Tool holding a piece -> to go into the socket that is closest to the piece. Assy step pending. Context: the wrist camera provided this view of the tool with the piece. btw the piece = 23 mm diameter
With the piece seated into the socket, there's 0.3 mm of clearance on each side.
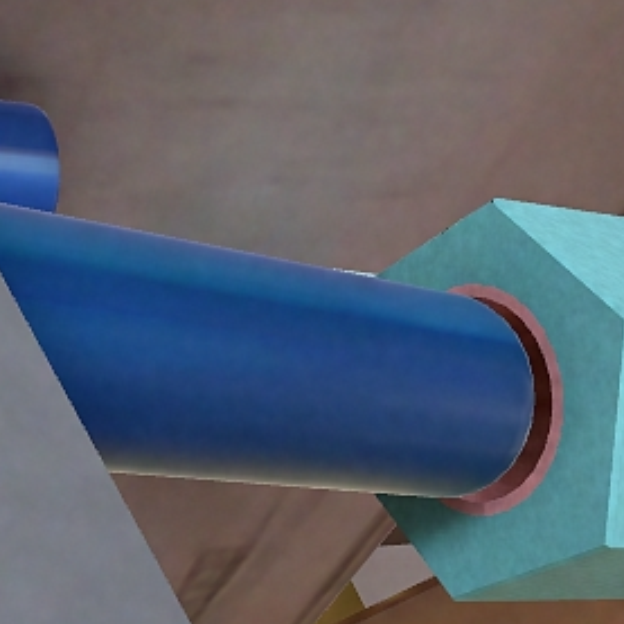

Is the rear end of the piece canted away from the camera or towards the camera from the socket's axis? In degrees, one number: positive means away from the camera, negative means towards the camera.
-8
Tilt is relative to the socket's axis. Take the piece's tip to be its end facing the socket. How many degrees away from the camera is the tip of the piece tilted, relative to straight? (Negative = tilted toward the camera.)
8°
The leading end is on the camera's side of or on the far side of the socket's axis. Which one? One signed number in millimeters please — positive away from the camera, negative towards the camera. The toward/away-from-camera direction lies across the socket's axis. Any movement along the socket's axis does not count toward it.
-1.8
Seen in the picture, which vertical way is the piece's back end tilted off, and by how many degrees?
Up, 3°
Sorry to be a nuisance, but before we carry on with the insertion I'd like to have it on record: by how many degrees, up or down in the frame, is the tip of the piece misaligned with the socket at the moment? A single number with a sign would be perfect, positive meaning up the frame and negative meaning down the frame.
-3°
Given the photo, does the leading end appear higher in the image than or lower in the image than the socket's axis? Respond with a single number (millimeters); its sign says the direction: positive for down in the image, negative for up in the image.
-0.2
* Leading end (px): (449, 394)
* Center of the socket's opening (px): (471, 397)
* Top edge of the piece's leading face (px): (453, 294)
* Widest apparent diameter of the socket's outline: 205 px
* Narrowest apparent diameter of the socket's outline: 150 px
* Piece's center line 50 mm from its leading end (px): (112, 347)
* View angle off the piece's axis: 38 degrees
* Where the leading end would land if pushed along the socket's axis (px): (482, 397)
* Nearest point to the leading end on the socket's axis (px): (438, 395)
